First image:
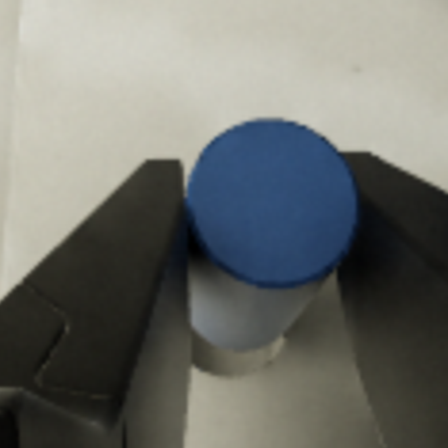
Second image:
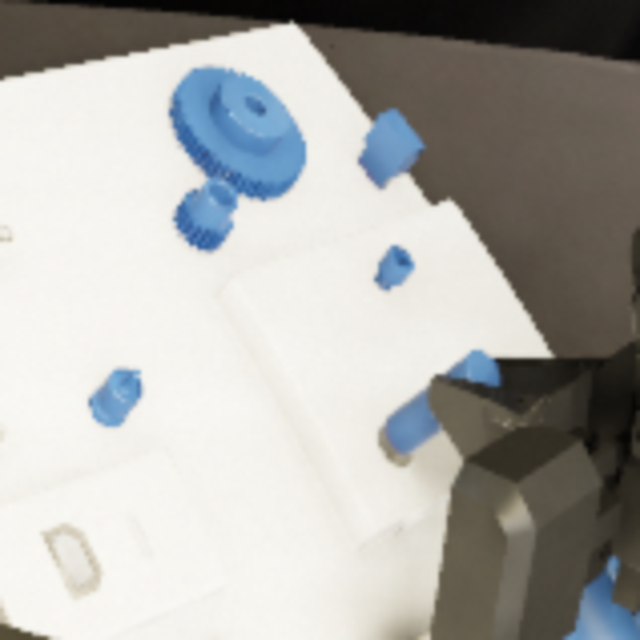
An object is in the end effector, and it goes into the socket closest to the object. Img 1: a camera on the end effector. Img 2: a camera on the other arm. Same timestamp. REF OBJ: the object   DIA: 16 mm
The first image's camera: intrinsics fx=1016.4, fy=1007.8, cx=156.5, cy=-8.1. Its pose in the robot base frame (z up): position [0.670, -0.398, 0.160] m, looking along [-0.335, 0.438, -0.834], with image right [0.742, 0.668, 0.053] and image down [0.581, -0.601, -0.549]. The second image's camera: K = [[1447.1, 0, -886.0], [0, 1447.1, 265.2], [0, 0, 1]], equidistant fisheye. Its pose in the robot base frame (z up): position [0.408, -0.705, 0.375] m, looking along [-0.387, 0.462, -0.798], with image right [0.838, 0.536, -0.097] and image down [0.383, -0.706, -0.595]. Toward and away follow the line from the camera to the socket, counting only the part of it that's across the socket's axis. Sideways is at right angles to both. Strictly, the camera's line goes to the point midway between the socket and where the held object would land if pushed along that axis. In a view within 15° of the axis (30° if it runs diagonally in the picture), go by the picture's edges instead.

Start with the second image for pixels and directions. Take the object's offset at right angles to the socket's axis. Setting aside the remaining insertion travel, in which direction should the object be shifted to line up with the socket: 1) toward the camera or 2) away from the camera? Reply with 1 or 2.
1
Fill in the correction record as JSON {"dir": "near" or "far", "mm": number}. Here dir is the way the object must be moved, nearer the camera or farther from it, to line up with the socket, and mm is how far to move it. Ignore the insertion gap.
{"dir": "near", "mm": 1.9}
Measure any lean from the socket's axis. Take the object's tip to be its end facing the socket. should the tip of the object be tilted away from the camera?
no
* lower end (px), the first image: (239, 290)
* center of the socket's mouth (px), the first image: (226, 312)
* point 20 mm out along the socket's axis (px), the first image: (245, 265)
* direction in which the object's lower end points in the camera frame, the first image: [0.01, 0.44, 0.90]
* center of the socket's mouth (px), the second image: (395, 445)
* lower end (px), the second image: (400, 433)
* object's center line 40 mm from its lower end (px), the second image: (467, 384)
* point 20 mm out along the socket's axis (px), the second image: (427, 413)
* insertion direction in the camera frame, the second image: [0.10, 0.60, 0.80]
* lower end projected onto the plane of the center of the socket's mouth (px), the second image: (394, 439)
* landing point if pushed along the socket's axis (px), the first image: (236, 297)
